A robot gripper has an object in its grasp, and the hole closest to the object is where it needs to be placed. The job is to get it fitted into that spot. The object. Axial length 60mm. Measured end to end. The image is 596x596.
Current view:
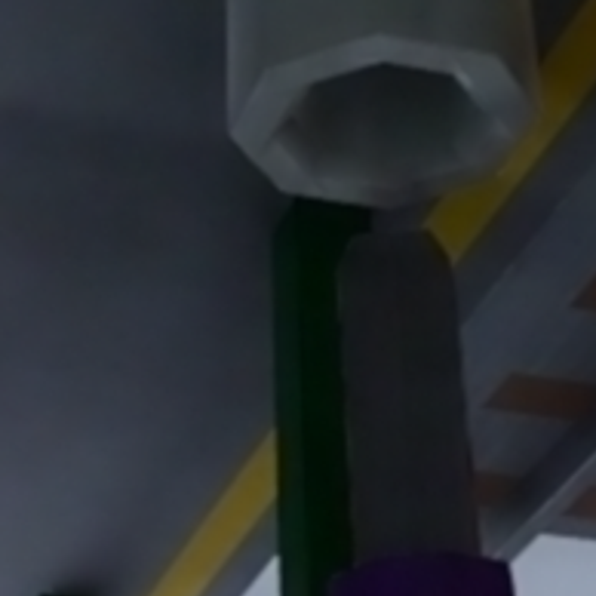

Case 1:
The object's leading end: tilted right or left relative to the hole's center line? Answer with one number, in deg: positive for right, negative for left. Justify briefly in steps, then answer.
Leading end at (395, 246)
20 mm back along its center line: (417, 520)
If it were straight, that would be at (411, 509)
The difference has a component of 4.9 px right
At about 15.03 px/mm, that's 4.9 / 15.03 = 0.3 mm
Its back end leans asin(0.3 / 20) = 1° that way, so its leading end points left
Answer: -1

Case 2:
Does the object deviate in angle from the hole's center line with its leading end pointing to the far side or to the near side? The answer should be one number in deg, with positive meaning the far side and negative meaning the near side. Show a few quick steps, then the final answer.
If it were straight, the object would be seen about 59° from end-on
It's seen about 65° from end-on
Its back end leans 65 - 59 = 6° to the far side, so its leading end points to the near side
Answer: -6
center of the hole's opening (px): (385, 127)
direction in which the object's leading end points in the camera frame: [-0.06, -0.82, 0.57]
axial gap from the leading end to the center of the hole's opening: 10.7 mm
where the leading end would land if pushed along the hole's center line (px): (387, 122)
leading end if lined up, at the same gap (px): (393, 251)
